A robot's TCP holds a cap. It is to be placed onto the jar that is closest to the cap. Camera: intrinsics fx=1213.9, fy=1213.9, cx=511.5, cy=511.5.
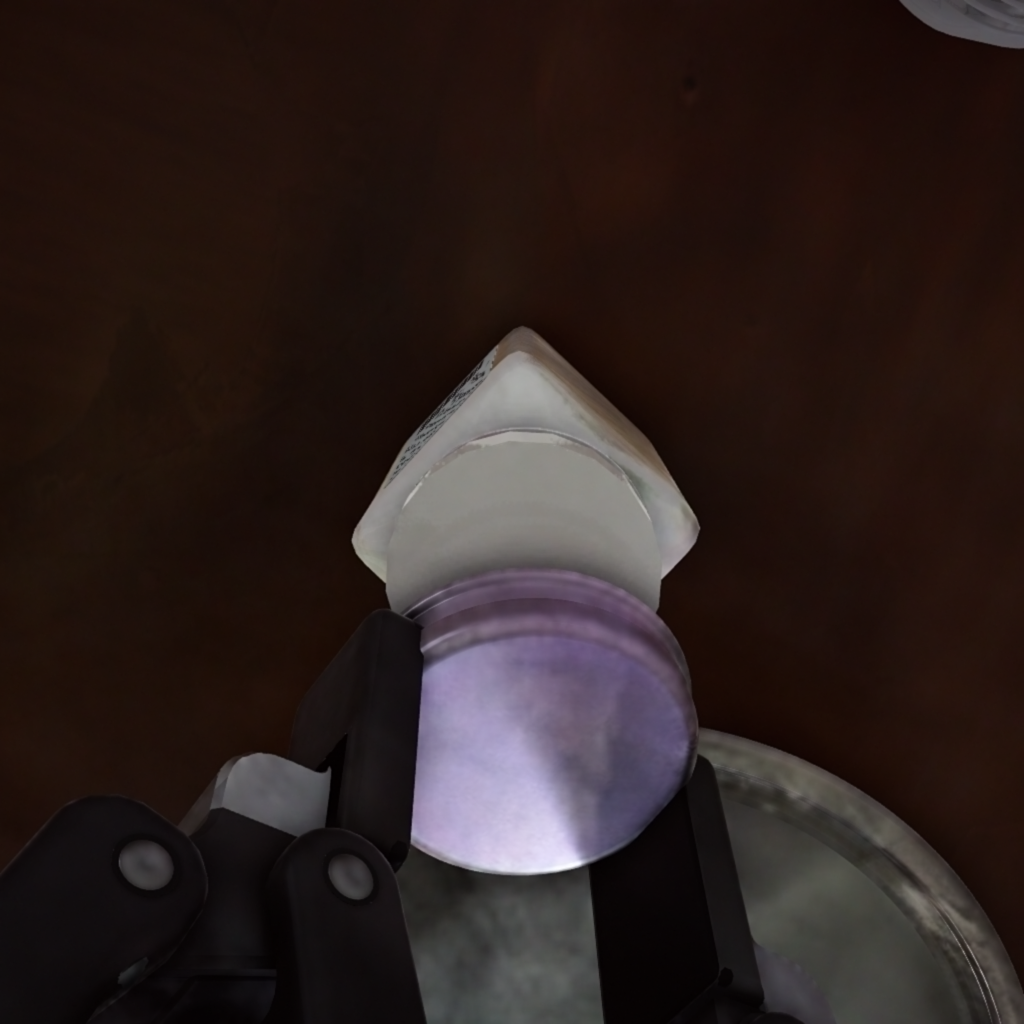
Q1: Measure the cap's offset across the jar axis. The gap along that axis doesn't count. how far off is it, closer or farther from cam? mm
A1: farther, 14.0 mm

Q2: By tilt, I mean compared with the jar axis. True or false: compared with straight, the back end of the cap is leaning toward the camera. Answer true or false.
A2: false

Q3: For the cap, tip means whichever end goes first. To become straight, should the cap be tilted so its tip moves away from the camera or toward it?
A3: It should be tilted so its tip moves away from the camera.

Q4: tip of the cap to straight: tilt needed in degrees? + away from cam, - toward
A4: +18°

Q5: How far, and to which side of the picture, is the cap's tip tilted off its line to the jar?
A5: 6° to the left
